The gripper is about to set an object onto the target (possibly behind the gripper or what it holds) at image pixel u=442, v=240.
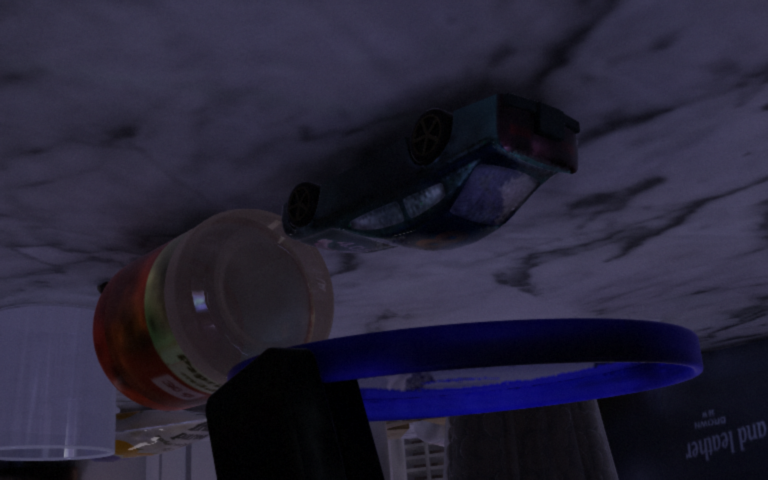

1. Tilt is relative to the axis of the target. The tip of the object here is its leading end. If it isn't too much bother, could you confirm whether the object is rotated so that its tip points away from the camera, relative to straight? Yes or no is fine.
No

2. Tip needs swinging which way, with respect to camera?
Away from the camera.

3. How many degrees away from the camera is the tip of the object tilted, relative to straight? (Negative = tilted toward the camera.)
-2°

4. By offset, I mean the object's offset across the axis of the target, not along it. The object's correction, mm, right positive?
-0.8 mm

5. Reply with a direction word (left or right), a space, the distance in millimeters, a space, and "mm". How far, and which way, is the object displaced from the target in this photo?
right 0.8 mm

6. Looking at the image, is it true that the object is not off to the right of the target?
No

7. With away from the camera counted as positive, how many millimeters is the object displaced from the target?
1.5 mm

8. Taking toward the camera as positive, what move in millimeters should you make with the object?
1.5 mm
